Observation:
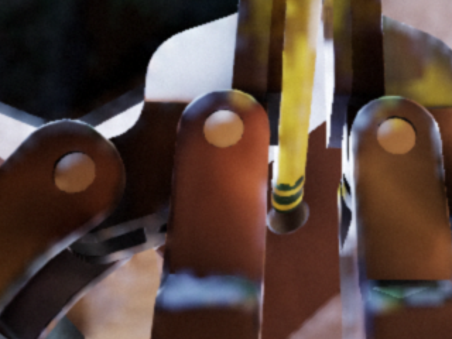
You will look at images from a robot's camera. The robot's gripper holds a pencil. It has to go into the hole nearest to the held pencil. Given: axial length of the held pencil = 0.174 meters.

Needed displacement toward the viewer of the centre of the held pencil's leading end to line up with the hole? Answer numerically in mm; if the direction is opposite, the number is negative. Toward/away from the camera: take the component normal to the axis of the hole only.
-2
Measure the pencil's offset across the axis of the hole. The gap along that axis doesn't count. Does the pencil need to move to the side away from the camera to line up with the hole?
Yes
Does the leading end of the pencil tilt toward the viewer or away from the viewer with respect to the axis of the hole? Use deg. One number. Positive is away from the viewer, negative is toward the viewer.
3
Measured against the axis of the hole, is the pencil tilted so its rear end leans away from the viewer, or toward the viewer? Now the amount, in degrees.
Toward, 3°
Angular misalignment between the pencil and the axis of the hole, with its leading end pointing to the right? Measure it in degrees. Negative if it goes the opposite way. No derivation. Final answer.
0
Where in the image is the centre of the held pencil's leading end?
(287, 203)
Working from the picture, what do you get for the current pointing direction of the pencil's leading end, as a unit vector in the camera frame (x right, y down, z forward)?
[-0.06, 0.66, 0.75]
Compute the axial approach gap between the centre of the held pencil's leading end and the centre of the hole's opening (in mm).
9 mm
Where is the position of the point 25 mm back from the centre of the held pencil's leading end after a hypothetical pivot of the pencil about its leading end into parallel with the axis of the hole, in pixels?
(291, 142)
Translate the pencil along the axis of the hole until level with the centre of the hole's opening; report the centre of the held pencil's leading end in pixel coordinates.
(286, 222)
